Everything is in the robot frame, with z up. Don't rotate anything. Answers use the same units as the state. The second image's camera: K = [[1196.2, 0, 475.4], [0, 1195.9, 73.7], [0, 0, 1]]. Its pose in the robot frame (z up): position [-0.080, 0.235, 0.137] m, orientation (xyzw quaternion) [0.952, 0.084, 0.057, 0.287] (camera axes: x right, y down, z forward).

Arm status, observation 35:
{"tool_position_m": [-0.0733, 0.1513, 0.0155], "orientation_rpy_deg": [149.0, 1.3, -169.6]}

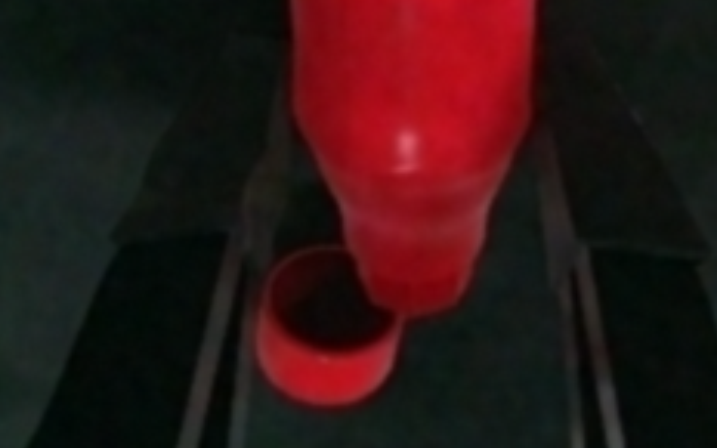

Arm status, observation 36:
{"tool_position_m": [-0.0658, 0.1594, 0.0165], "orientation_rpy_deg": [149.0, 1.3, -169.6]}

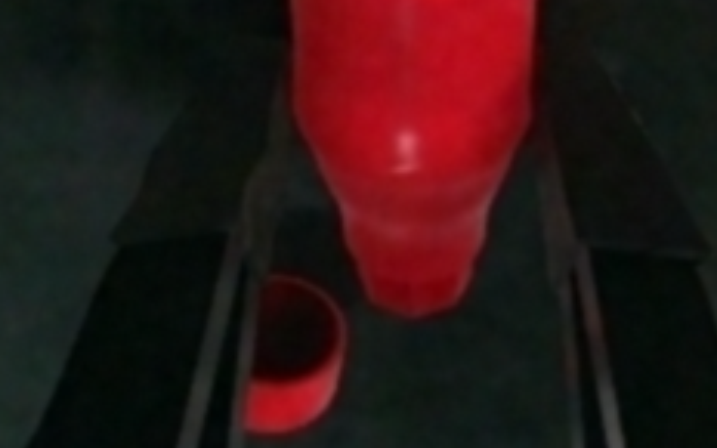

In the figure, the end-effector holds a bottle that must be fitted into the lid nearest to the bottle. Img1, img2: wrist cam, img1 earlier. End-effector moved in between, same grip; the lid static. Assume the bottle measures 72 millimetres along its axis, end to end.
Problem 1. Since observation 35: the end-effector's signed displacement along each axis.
[0.0075, 0.0081, 0.0010]
